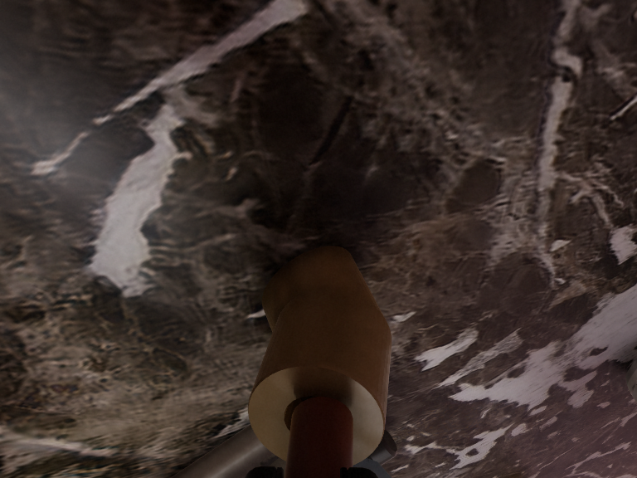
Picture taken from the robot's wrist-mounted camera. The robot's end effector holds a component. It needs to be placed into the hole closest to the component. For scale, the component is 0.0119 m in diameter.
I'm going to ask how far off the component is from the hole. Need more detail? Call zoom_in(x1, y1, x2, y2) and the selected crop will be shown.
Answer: zoom_in(230, 278, 430, 478)
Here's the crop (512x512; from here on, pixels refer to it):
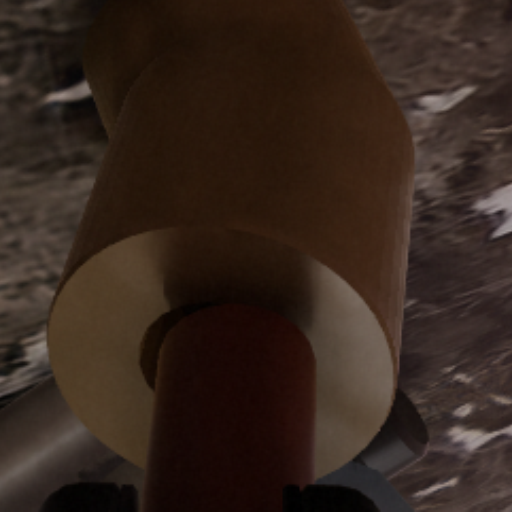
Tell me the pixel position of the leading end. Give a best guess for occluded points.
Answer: [237, 352]
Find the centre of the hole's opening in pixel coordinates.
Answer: [218, 365]
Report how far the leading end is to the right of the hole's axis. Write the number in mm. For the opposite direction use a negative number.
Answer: 1
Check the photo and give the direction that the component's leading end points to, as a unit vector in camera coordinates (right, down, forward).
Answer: [0.05, -0.48, 0.88]
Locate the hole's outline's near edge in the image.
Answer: [230, 304]
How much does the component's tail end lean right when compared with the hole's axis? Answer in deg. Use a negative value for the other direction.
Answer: 5.6
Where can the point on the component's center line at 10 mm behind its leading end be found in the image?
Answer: [231, 453]
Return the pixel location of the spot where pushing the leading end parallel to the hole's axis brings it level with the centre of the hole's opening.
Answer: [242, 328]
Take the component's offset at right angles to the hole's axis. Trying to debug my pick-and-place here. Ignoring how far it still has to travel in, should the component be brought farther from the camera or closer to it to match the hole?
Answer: Farther
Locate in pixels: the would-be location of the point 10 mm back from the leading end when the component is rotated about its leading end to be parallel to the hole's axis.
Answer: [217, 450]
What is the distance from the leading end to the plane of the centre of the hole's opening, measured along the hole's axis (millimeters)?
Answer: 3 mm
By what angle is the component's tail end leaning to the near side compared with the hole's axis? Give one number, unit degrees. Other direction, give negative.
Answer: 0.0
